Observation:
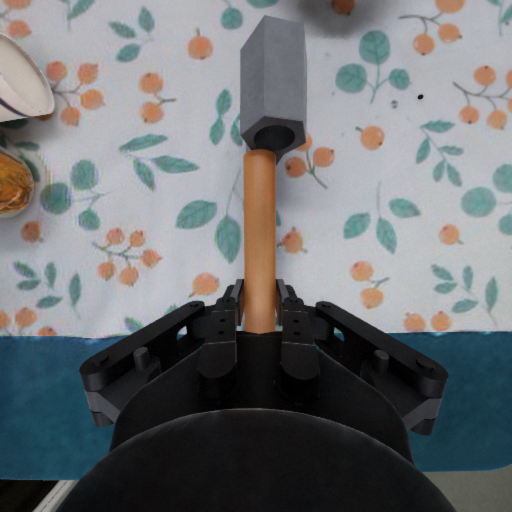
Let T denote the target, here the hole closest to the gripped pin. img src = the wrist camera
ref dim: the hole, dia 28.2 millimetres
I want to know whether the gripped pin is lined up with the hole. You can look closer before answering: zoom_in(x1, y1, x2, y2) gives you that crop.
zoom_in(170, 70, 380, 280)
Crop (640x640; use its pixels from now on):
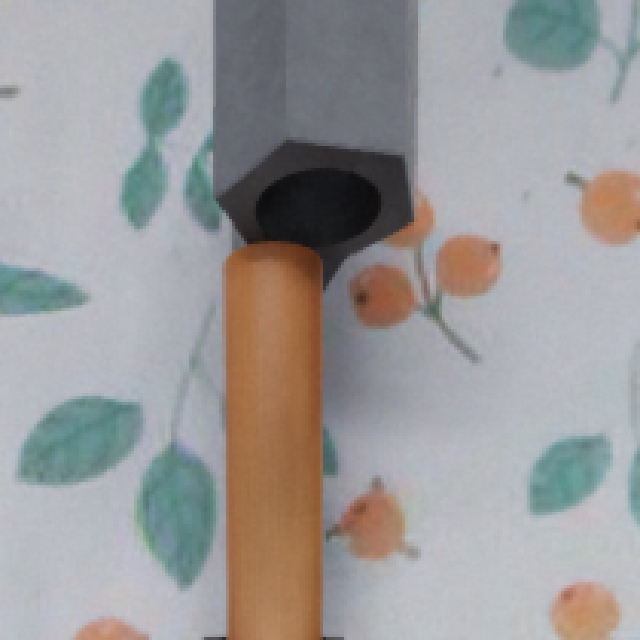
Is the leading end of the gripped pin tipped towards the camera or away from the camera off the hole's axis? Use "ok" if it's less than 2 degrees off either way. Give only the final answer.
towards
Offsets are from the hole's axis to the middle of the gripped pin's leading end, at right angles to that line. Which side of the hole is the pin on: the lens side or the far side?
the far side
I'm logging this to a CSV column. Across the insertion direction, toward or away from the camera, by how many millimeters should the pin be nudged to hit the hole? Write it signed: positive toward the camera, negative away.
18.1
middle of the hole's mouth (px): (317, 211)
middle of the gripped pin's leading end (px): (272, 262)
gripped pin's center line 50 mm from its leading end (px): (273, 462)
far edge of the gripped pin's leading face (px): (274, 282)
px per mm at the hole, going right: 4.6
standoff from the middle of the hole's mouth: 1.7 mm
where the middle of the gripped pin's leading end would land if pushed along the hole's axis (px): (272, 256)
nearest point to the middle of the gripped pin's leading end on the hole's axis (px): (317, 219)
